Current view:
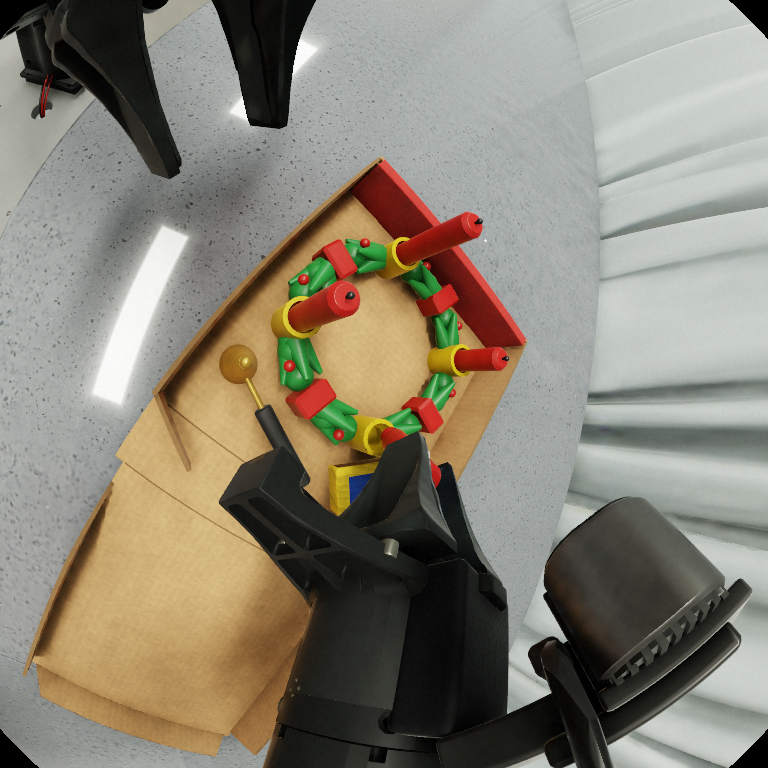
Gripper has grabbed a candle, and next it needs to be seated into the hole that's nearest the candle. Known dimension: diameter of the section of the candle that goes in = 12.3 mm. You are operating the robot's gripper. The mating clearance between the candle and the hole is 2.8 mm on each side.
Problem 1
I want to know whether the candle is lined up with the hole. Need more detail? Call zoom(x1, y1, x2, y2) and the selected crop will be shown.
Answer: zoom(340, 380, 440, 480)
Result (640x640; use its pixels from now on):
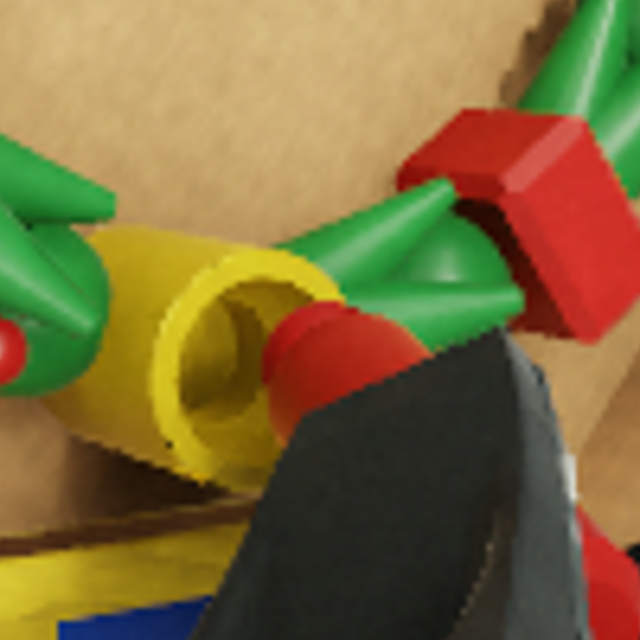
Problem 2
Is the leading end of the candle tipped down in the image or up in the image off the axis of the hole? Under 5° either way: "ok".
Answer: Up
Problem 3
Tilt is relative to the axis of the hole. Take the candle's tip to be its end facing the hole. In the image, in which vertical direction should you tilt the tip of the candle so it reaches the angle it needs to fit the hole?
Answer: Down
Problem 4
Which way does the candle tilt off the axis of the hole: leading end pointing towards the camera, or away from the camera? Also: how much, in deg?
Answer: 11° away
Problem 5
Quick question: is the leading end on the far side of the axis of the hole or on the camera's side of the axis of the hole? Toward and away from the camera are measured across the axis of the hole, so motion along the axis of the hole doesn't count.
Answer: Far side
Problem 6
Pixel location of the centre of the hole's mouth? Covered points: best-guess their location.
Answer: (259, 371)
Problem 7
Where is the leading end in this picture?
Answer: (317, 354)
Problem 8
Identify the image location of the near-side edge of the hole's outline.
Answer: (180, 351)
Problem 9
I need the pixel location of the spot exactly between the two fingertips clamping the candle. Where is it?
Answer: (524, 483)
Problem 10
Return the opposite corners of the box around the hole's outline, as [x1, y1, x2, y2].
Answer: [177, 277, 338, 464]
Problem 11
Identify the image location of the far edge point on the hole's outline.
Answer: (335, 390)
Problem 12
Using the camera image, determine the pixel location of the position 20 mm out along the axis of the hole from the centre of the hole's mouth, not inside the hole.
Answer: (376, 402)
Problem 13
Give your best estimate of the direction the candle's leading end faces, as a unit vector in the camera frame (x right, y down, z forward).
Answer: [-0.28, -0.23, 0.93]
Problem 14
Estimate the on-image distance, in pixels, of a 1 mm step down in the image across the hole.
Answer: 10.2
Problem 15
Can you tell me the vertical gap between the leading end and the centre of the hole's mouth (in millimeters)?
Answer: 5.3
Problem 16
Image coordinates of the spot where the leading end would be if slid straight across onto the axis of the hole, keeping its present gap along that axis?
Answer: (288, 379)
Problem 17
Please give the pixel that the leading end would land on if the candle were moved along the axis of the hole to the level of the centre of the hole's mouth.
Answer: (287, 347)
